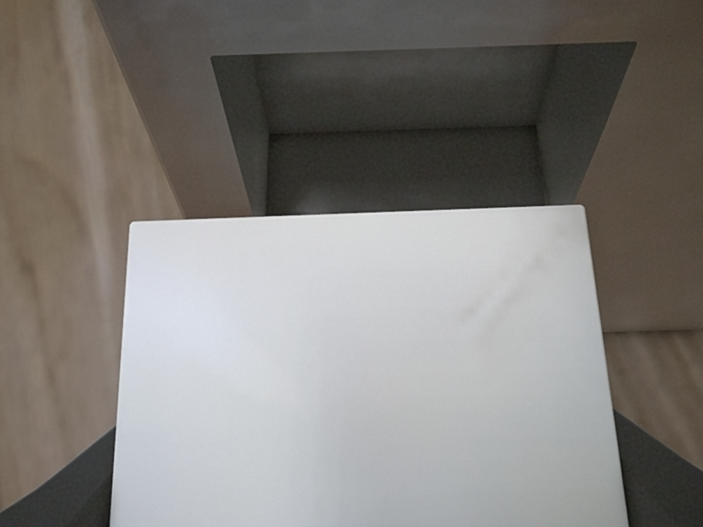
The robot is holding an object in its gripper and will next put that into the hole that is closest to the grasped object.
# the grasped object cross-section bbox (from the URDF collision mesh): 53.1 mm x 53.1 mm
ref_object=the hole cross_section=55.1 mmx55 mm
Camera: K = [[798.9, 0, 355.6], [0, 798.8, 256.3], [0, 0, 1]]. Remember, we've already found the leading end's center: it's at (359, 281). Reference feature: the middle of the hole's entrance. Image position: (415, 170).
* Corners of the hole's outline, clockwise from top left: (209, 55), (639, 41), (555, 248), (264, 257)
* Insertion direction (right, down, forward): [-0.02, -0.88, 0.47]
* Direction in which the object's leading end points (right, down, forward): [-0.03, -0.94, 0.33]
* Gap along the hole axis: 19.3 mm
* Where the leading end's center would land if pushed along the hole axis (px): (357, 172)
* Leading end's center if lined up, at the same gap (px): (422, 279)
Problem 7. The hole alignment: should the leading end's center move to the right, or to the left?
Right
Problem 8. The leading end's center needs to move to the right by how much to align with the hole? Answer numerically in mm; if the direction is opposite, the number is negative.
9.2
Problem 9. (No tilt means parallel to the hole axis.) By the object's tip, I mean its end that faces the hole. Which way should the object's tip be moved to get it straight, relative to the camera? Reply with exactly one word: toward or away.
away
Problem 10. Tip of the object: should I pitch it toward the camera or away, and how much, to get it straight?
Away, 9°
